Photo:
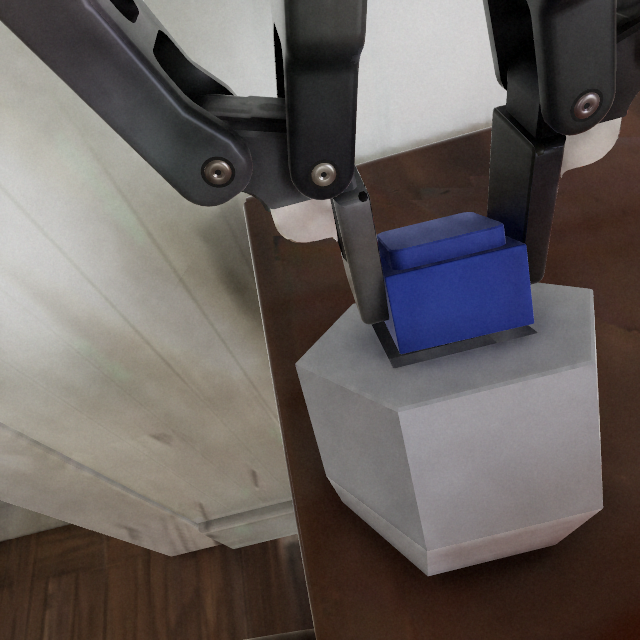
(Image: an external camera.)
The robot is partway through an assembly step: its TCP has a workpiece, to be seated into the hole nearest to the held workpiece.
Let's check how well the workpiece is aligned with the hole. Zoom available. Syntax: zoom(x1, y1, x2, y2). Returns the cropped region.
zoom(350, 180, 640, 470)
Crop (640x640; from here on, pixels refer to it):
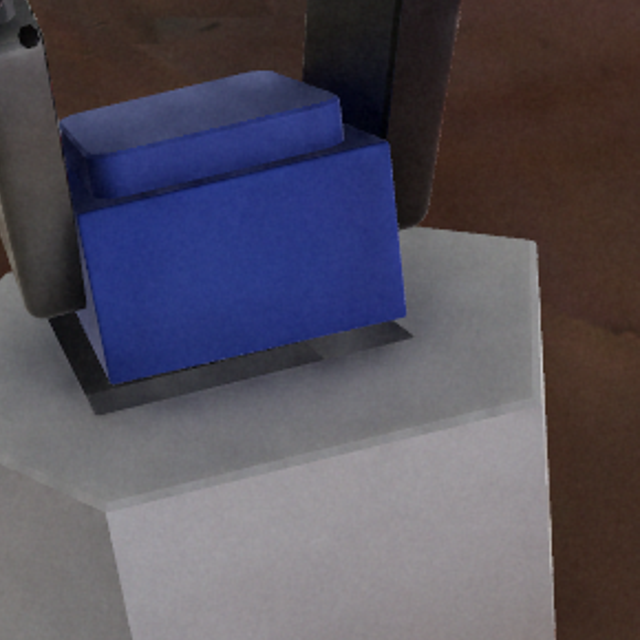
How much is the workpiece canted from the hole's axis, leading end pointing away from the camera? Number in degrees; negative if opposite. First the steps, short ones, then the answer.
If it were straight, the workpiece would be seen about 67° from end-on
It's seen about 69° from end-on
Its rear end leans 69 - 67 = 2° farther from the camera, so its leading end points closer to the camera
Answer: -2
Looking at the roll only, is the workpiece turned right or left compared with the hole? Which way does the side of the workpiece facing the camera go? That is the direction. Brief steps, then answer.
Across its leading end, its midline runs from [86, 335] to [350, 274]
Matched to the hole, that would run from [87, 337] to [348, 273]
So it's rolled about 2° left
Answer: left
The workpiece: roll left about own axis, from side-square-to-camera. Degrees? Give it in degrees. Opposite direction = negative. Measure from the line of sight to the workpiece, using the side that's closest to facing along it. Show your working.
Across its leading end, its midline runs from [86, 335] to [350, 274]
Square to the camera, that would run from [84, 325] to [358, 283]
So it's rolled about 12° right
Answer: -12
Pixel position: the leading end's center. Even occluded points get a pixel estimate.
[217, 305]
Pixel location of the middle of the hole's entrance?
[205, 320]
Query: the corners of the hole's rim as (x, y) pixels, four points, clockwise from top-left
[41, 307], [292, 244], [415, 337], [95, 416]
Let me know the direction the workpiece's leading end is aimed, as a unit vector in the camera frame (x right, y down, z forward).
[0.23, 0.92, 0.31]
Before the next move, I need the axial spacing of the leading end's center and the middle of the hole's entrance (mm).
1.9
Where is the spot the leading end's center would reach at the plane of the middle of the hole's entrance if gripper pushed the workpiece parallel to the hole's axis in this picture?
[219, 320]
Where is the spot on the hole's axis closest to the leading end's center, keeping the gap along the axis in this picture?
[203, 305]
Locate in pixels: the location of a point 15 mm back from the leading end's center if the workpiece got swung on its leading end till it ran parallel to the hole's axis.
[198, 184]
